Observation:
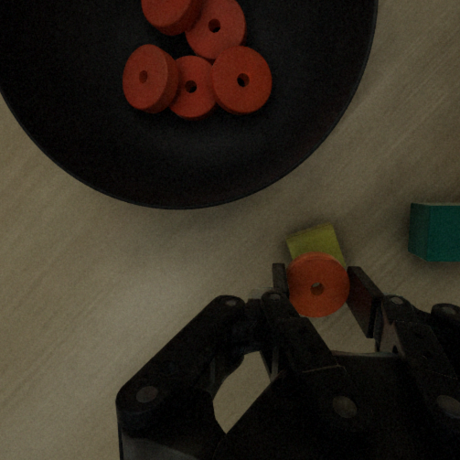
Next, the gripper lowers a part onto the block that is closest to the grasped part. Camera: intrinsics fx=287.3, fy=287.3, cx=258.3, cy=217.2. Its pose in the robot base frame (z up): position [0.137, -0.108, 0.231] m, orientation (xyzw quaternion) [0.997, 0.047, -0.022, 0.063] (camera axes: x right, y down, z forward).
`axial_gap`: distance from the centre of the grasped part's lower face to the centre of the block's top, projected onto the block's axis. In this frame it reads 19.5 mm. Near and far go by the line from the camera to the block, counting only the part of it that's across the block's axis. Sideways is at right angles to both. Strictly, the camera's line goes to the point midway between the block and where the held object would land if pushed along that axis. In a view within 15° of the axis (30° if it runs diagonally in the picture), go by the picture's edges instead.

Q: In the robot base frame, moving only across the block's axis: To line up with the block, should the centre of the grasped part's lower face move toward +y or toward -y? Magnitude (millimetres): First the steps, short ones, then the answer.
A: Move to the right ≈ 8.6 mm, along [0.85, 0.53, 0.00]
Move away from the viewer ≈ -8.6 mm, along [0.53, -0.85, 0.00]
y: 8.6 × 0.53 + -8.6 × -0.85 = 11.9 mm
Final answer: 11.9 mm +y
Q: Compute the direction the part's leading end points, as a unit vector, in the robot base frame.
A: [-0.06, 0.10, -0.99]
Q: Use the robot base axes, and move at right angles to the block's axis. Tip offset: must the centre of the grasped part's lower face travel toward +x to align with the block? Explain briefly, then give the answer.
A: Move to the right ≈ 8.6 mm, along [0.85, 0.53, 0.00]
Move away from the viewer ≈ -8.6 mm, along [0.53, -0.85, 0.00]
x: 8.6 × 0.85 + -8.6 × 0.53 = 2.8 mm
Final answer: Yes
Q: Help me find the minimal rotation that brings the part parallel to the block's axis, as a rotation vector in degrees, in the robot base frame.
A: [-6, -3, 0]
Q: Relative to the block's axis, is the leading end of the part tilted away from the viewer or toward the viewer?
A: Toward
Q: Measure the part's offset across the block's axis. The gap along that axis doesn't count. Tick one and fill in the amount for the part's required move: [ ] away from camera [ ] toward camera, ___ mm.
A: Toward camera, 8.6 mm
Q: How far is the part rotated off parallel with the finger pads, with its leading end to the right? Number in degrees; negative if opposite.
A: 0
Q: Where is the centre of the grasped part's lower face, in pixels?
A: (313, 280)
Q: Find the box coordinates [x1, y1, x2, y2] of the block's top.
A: [285, 223, 346, 282]
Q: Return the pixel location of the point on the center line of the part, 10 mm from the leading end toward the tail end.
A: (317, 288)
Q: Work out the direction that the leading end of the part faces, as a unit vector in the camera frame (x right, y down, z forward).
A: [0.00, -0.23, 0.97]
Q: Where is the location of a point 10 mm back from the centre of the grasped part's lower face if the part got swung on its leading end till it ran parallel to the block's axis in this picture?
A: (316, 286)
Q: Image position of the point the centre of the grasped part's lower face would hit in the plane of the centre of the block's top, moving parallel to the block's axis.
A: (309, 270)
